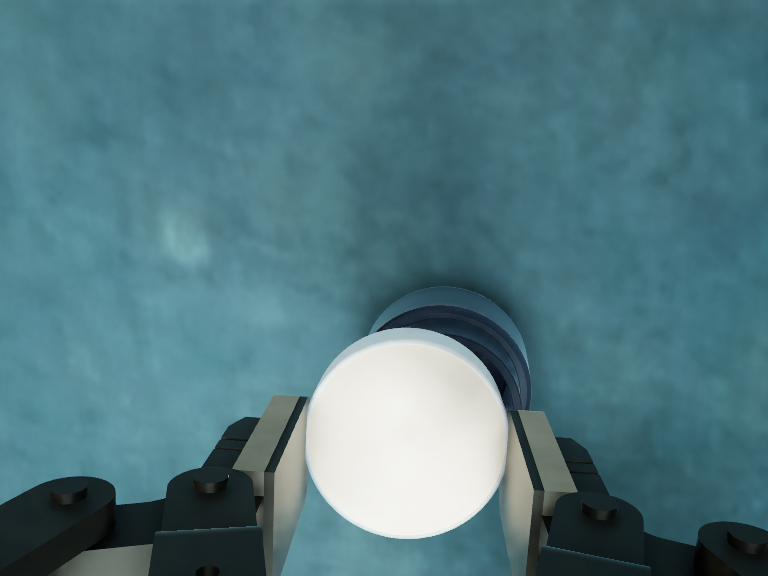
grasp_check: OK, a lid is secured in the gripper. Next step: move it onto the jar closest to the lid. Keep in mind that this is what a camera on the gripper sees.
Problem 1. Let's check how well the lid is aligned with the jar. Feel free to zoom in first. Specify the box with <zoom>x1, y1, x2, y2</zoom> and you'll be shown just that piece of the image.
<zoom>160, 146, 590, 576</zoom>
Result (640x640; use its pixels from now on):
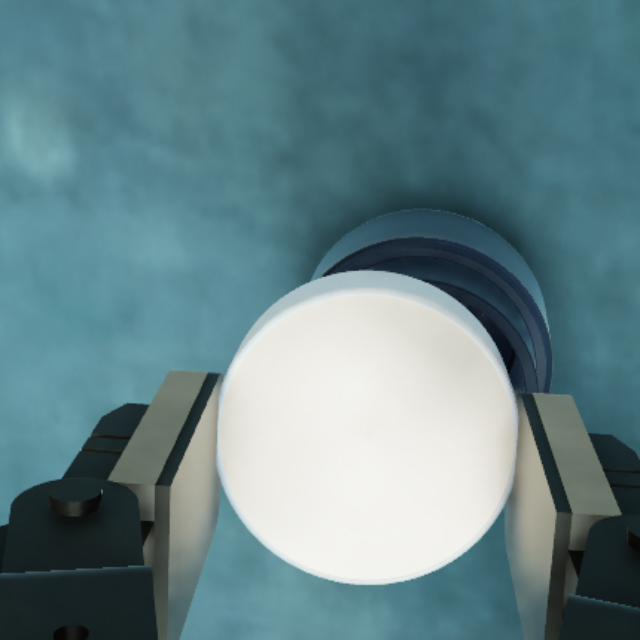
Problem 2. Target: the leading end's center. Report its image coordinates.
(368, 411)
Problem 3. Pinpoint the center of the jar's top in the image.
(415, 395)
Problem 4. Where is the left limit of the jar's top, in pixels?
(294, 374)
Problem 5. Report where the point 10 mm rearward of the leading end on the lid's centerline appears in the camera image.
(366, 434)
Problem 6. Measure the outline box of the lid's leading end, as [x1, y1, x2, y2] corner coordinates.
[225, 270, 512, 547]
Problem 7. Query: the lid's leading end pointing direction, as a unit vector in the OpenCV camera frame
[0.05, -0.14, 0.99]
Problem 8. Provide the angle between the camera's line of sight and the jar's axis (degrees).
24 degrees
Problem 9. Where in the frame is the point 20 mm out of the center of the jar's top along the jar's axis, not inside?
(407, 456)
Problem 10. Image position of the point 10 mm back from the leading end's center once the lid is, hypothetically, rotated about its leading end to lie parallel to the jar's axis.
(361, 443)
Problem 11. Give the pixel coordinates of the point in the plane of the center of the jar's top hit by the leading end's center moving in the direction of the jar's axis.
(374, 381)
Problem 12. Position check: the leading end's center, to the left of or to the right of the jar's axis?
Left
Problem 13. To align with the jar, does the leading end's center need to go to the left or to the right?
Right
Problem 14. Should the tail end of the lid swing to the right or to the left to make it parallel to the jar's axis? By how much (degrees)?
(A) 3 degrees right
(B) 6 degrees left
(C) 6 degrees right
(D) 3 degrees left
D
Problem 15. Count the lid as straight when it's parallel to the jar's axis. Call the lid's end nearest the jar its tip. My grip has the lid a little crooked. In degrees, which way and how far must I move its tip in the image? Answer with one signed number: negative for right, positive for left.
-3°
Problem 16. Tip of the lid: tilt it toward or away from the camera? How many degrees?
Toward, 8°
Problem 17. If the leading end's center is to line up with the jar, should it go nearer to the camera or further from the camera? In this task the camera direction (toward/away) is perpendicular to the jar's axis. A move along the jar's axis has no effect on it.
Further
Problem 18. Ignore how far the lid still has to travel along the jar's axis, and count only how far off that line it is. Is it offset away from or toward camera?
Toward
